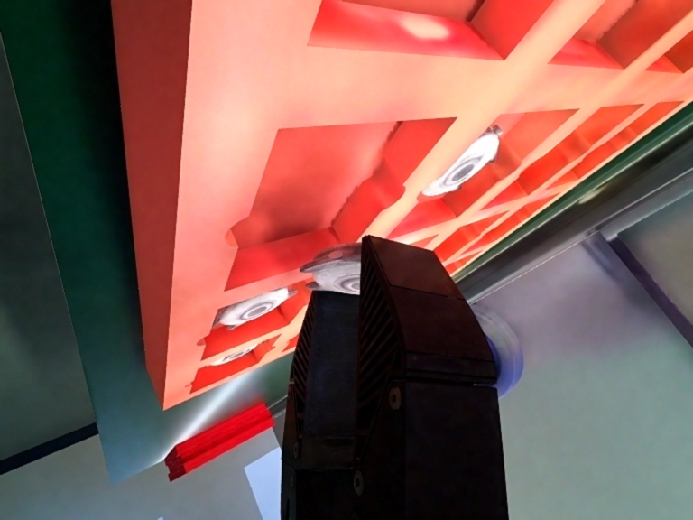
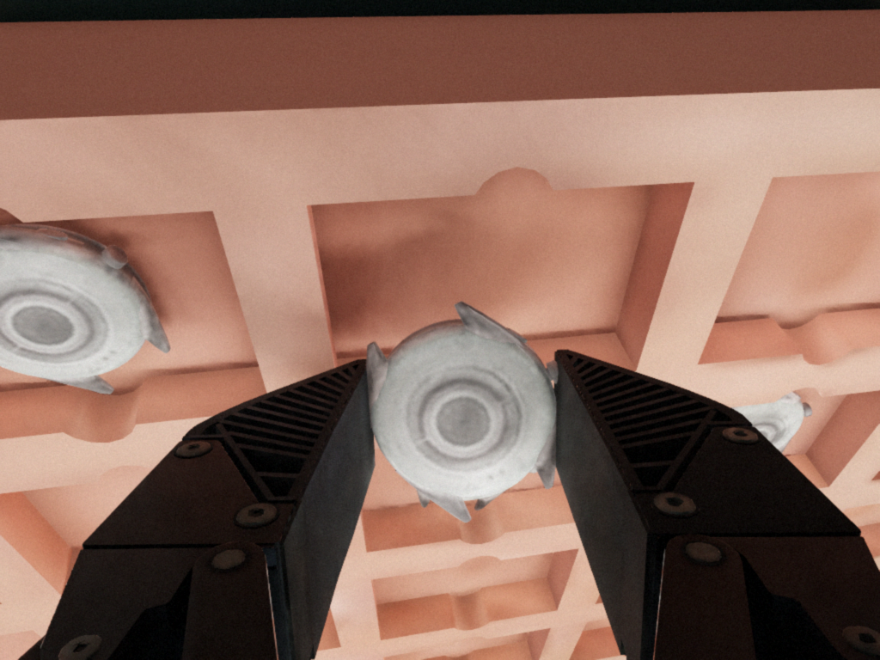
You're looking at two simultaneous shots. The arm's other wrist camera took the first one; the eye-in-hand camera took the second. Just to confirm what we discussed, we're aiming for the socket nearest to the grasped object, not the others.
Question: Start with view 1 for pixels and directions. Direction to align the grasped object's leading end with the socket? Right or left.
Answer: left
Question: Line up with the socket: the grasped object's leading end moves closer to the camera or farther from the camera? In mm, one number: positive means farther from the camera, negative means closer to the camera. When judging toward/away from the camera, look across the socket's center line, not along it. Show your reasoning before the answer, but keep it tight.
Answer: View 1: leading end at [367, 260], socket at [325, 214]
View 2: leading end at [462, 402], socket at [500, 302]
Let g be the gap along the axis, d the offset away from view 1's camera, and s the offset to the right in view 1
s ≈ 5.0 mm
In view 1 it looks 22.9 mm out along the axis: 0.91 g + 0.42 d - 0.01 s = 22.9
In view 2 it looks -16.4 mm across the axis (right is positive): -0.96 d + 0.29 s = -16.4
Solving: g = 16.6 mm, d = 18.6 mm
Answer: -18.6
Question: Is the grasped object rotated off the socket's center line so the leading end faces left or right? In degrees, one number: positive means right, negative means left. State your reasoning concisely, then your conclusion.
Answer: Leading end at [367, 260]
10 mm back along its center line: [367, 285]
If it were straight, that would be at [380, 282]
The difference has a component of 12.5 px left
At about 2.67 px/mm, that's 12.5 / 2.67 = 4.7 mm
Its tail end leans asin(4.7 / 10) = 28° that way, so its leading end points right
Answer: 28
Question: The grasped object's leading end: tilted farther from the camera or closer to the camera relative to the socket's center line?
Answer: farther
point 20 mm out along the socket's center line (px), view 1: [352, 262]
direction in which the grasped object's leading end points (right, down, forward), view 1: [0.03, -0.94, 0.35]
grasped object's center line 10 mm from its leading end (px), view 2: [463, 421]
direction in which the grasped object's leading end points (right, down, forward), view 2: [0.02, -0.29, 0.96]
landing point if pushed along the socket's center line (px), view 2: [449, 352]
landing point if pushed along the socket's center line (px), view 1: [347, 225]
